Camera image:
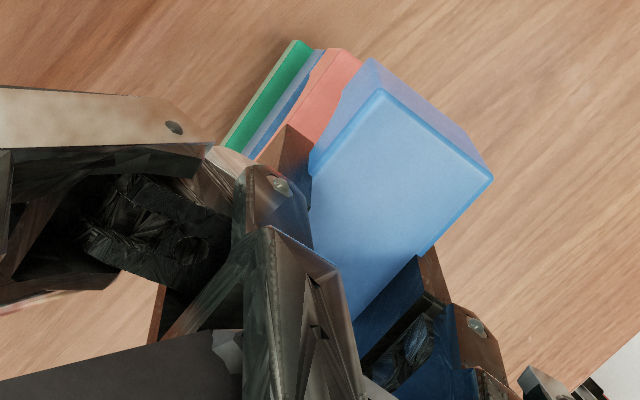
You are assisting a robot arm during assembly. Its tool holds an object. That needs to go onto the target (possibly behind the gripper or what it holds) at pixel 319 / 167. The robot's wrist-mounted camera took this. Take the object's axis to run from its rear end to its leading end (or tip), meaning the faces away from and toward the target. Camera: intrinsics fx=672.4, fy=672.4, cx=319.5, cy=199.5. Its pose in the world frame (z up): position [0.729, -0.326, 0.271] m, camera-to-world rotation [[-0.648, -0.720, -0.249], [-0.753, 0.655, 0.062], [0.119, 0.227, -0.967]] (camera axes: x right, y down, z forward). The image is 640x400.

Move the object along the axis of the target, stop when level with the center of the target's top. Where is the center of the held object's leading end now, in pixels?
(320, 169)

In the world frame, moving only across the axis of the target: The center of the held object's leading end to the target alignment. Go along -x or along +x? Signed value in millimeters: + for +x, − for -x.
1

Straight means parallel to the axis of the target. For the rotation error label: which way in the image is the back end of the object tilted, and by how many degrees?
Left, 8°

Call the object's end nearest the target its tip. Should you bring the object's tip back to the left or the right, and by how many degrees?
The left, 8°

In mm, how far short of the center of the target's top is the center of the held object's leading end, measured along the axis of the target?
Hard to tell from nearly end-on: about 27 to 47 mm. A look from the side would help.

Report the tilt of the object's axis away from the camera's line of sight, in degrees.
22 degrees

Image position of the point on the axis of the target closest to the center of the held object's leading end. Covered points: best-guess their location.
(334, 190)

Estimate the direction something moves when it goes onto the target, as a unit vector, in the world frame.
[0.00, 0.00, -1.00]

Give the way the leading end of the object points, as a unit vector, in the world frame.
[0.04, -0.21, -0.98]

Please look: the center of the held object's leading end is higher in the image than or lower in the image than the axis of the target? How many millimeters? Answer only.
Lower, 1 mm

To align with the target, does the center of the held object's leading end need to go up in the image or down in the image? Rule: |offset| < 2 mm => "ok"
ok

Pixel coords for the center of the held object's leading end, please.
(336, 192)

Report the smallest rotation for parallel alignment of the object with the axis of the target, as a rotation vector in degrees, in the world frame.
[12, 2, 0]

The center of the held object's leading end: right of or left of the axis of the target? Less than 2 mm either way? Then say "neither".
neither

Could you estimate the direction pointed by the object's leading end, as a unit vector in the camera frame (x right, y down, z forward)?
[0.02, -0.39, 0.92]

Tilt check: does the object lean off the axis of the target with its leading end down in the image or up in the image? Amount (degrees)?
Up, 10 degrees

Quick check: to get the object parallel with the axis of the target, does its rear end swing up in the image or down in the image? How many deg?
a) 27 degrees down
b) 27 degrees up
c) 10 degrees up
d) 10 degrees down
c
